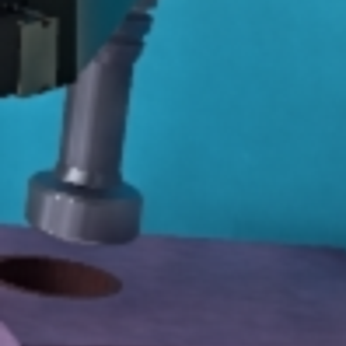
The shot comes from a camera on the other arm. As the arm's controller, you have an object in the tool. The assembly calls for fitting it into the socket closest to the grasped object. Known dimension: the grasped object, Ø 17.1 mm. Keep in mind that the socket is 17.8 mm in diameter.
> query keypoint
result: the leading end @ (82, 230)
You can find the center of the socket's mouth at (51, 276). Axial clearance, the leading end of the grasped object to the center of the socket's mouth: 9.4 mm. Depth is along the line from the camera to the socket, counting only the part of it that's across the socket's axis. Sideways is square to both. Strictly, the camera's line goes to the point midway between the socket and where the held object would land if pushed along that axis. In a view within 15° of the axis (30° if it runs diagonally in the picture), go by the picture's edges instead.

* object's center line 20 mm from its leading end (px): (95, 120)
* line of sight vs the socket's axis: 71 degrees
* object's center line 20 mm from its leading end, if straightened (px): (94, 120)
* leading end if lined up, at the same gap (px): (56, 226)
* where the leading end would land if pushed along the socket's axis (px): (76, 280)

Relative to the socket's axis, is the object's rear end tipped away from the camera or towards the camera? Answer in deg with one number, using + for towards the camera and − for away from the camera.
0

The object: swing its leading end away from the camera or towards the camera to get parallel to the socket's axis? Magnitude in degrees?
0 degrees

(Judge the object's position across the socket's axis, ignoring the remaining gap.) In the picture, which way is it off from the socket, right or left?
right
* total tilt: 0 degrees
